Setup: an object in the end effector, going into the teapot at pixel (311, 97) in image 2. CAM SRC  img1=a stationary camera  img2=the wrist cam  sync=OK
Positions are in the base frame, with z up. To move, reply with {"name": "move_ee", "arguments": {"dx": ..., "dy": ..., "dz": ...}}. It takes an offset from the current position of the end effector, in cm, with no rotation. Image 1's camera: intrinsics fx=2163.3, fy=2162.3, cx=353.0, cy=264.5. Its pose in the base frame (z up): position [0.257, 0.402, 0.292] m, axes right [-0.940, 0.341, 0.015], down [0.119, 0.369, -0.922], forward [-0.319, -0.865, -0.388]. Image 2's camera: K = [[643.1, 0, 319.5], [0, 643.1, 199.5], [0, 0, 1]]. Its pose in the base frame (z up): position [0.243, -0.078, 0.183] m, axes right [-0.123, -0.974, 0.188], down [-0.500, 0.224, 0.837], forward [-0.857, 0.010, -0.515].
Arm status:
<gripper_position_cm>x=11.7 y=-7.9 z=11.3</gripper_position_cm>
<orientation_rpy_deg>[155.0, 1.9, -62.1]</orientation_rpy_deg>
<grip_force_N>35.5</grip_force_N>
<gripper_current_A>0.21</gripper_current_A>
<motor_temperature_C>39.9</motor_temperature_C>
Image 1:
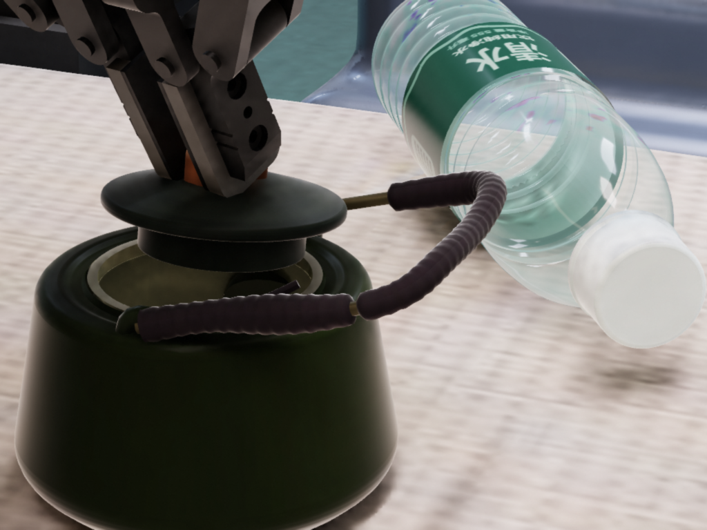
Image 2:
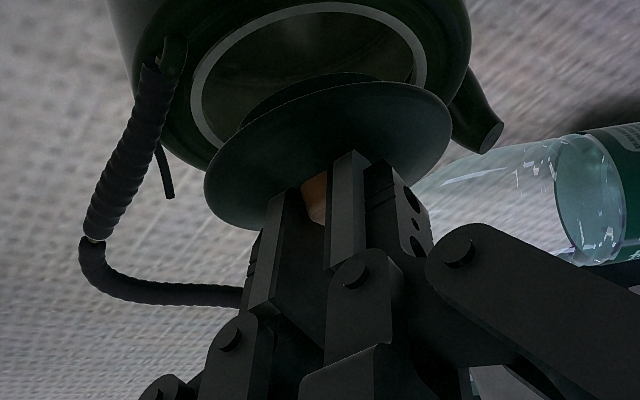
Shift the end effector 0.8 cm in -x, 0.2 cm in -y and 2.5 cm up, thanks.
{"name": "move_ee", "arguments": {"dx": -0.8, "dy": -0.2, "dz": 2.5}}
